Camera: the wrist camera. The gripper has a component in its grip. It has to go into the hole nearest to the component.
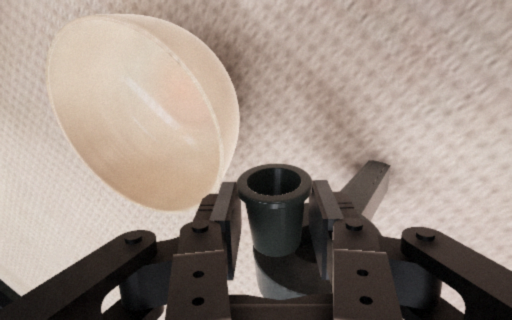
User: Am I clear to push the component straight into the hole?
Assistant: Not yet. Swing the component's rear end 5 degrees closer to the camera, pivoting on its leading end. Move the component 17.8 mm right and 5.1 mm farther from the camera. Then push it straight in.

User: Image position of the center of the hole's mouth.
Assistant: [318, 242]

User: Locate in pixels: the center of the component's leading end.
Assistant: [276, 242]

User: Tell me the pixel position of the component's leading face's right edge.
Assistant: [300, 242]

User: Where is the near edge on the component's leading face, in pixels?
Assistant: [276, 258]

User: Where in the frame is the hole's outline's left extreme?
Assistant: [290, 243]

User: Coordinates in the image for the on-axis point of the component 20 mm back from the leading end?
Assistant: [274, 202]

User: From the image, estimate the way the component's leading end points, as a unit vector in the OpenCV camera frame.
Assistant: [0.06, 0.89, 0.46]

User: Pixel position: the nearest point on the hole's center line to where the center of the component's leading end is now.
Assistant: [318, 233]

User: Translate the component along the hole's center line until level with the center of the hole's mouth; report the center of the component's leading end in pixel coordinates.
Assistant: [277, 251]
